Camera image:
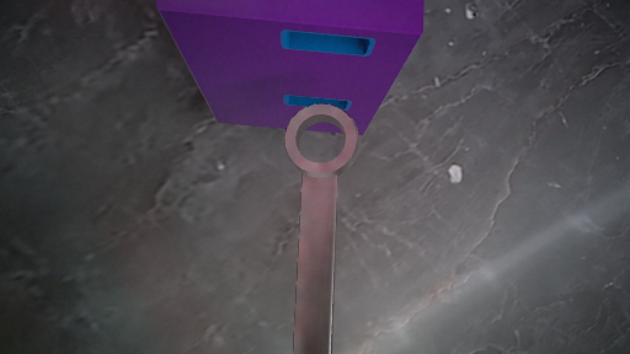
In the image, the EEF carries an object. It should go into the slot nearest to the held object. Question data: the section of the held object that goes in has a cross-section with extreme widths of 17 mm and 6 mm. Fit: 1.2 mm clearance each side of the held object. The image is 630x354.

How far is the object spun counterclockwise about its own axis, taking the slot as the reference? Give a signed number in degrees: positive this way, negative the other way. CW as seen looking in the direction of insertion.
9
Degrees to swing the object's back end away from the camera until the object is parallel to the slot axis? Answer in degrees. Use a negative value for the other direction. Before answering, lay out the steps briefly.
If it were straight, the object would be seen about 71° from end-on
It's seen about 71° from end-on
Its back end leans 71 - 71 = 0°
Answer: 0
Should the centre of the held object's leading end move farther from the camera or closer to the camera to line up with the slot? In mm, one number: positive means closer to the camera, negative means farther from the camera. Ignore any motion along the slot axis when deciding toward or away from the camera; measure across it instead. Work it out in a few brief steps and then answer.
Leading end at (323, 106), slot at (327, 43)
Gap along the axis ≈ 14.6 mm
Pushed straight in, it lands at (327, 47)
Its miss has a component of 3.5 px farther from the camera
Scale that way ≈ 1.96 px/mm
Offset = 3.5 / 1.96 = 1.8 mm
Answer: 1.8
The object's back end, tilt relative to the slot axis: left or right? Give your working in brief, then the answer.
Leading end at (323, 106)
50 mm back along its center line: (313, 331)
If it were straight, that would be at (306, 331)
The difference has a component of 7.5 px right
At about 4.72 px/mm, that's 7.5 / 4.72 = 1.6 mm
Its back end leans asin(1.6 / 50) = 2° that way, so its leading end points left
Answer: right
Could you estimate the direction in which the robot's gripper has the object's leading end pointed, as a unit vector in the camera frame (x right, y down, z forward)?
[0.04, -0.98, 0.17]
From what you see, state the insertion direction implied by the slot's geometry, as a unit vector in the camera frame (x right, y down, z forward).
[0.07, -0.98, 0.18]
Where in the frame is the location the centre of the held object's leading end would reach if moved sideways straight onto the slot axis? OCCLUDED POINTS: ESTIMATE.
(322, 103)
